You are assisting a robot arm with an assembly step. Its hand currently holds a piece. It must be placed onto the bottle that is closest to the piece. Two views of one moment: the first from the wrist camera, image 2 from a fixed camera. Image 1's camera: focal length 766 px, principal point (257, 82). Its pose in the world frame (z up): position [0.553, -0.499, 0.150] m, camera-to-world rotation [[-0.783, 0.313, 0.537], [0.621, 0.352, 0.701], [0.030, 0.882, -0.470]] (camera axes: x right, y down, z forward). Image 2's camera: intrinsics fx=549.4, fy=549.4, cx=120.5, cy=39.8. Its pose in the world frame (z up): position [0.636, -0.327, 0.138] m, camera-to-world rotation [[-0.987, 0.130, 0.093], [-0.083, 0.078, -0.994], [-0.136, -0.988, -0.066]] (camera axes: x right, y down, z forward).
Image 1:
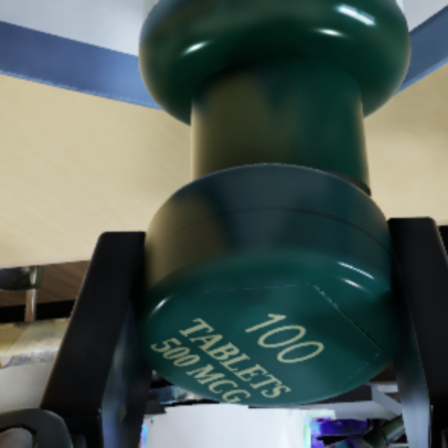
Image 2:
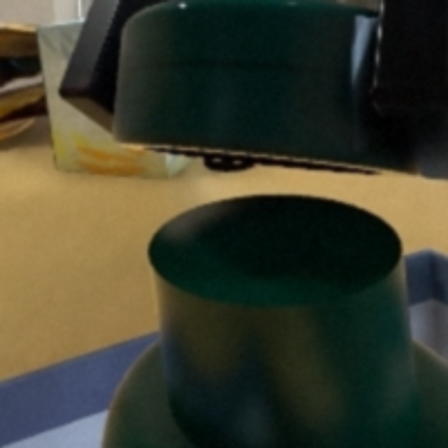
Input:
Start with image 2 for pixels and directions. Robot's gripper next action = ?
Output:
Swing the piece's tail end 10.2° left and 19.4° closer to the camera, pivoting on its leading end. Move the piece 4.6 mm closer to the camera. Then guide it straight on.
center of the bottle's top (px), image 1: (280, 201)
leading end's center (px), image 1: (268, 245)
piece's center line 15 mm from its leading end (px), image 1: (269, 327)
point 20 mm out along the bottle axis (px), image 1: (286, 320)
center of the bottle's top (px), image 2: (267, 238)
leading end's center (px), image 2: (256, 160)
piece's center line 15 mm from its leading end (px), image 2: (262, 53)
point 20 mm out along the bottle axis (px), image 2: (248, 85)
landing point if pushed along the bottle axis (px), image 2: (263, 223)
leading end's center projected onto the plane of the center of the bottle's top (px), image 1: (266, 193)

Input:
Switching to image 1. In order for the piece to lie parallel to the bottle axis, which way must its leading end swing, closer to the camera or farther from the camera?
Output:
closer

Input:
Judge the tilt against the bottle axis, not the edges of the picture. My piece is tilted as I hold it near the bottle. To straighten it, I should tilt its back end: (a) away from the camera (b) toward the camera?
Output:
a
